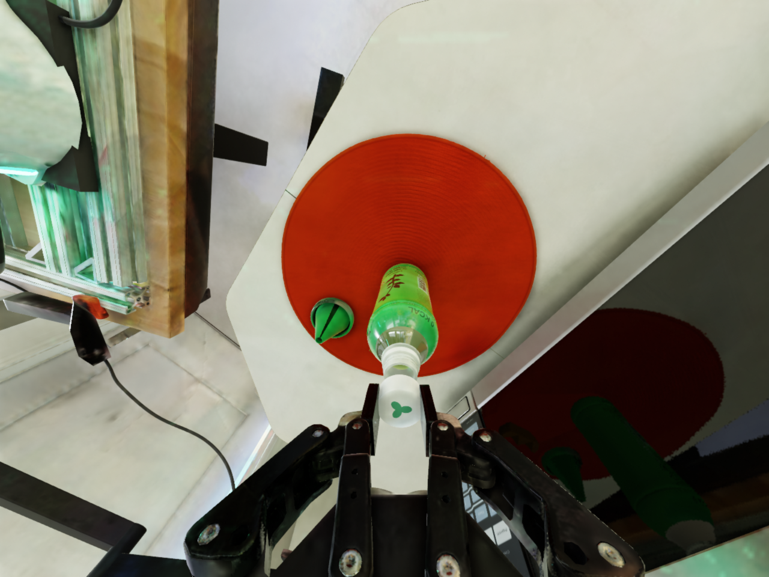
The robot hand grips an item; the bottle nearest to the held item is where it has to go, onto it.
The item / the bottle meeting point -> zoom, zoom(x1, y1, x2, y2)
zoom(350, 330, 450, 430)
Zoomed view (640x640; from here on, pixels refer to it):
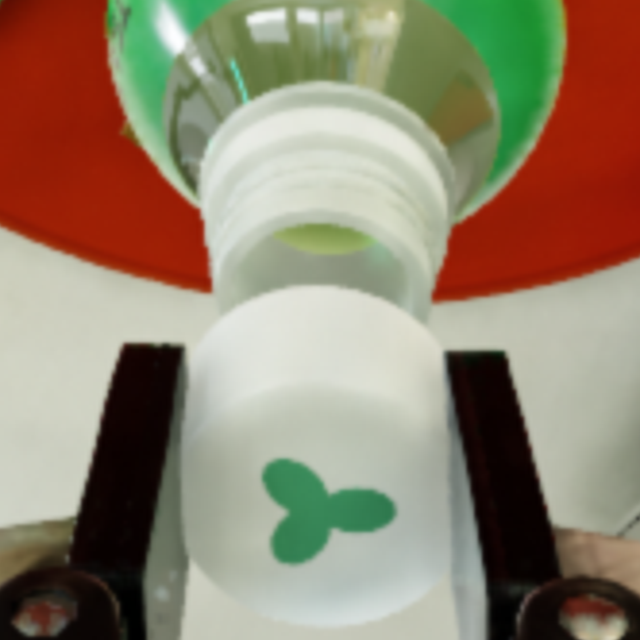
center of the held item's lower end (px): [320, 400]
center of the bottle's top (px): [322, 298]
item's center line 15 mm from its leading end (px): [320, 501]
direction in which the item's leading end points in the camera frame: [0.06, -0.27, 0.96]
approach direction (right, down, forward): [0.09, -0.36, 0.93]
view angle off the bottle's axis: 41.1 deg
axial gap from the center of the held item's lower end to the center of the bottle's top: 11.9 mm
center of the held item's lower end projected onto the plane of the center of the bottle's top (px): [323, 323]

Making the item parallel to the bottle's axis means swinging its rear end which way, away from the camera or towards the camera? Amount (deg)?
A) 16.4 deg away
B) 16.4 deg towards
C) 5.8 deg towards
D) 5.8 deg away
D

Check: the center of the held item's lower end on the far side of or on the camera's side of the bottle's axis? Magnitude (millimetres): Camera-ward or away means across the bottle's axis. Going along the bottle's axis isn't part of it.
far side, 3.6 mm

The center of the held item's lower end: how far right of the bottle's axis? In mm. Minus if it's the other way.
0.2

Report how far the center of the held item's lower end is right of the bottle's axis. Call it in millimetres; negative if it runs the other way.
0.2
